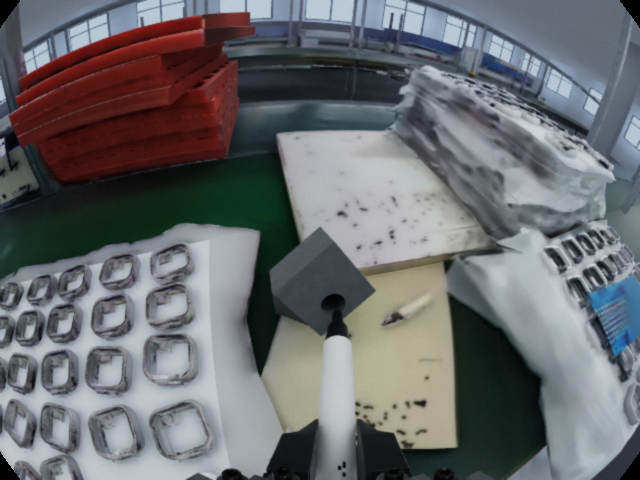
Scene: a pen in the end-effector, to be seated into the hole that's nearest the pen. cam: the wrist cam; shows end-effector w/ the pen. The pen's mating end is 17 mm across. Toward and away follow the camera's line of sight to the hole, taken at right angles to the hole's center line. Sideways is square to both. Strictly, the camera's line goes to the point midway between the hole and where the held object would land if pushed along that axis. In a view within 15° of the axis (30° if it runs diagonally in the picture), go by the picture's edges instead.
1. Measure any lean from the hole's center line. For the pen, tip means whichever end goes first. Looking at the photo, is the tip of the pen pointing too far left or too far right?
It's pointing too far right.
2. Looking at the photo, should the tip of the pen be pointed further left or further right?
It should be pointed further left.
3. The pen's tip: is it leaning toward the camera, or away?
toward
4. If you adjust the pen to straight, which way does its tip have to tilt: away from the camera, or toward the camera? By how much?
Away from the camera, 2 degrees
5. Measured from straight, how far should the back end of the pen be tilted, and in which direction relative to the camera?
2°, toward the camera
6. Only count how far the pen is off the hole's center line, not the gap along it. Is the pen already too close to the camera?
Yes
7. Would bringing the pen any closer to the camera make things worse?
Yes
